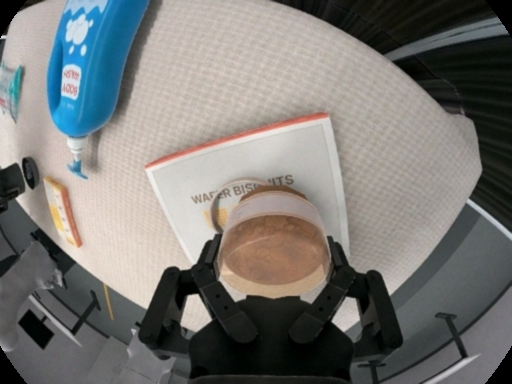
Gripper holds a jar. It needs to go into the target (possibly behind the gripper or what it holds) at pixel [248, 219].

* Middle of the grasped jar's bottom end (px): [273, 219]
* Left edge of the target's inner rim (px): [210, 211]
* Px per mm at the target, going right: 1.0
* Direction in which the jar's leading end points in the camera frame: [0.06, -0.53, 0.84]
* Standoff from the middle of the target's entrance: 9 mm
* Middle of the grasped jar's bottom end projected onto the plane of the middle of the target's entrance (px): [274, 214]

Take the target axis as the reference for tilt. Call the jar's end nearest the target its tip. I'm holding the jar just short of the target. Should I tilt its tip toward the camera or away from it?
Away from the camera.

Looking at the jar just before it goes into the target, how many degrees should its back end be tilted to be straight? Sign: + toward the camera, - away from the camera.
+7°

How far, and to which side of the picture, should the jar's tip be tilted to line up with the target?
4° to the right

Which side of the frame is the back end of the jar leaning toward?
Right

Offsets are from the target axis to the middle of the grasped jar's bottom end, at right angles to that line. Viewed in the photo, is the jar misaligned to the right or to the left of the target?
Right

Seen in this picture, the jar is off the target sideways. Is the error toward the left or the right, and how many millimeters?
Toward the right, 24 mm

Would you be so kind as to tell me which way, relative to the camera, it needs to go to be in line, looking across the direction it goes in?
Away from the camera

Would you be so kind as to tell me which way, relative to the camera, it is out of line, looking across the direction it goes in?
Toward the camera
